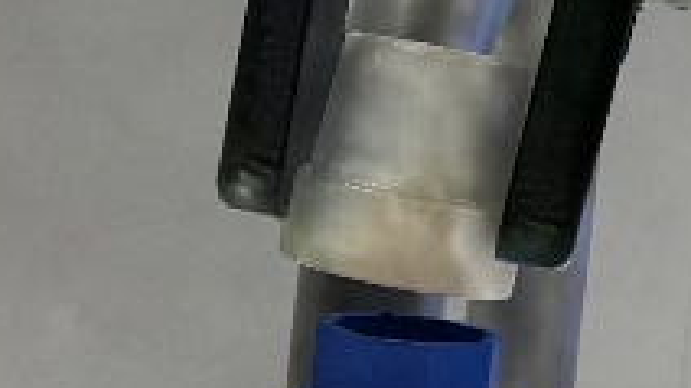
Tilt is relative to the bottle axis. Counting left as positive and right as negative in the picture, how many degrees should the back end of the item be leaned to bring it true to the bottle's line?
6°
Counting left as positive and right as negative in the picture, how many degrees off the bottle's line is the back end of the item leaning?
-6°
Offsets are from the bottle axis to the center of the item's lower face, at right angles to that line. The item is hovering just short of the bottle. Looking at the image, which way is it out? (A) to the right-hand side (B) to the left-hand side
B
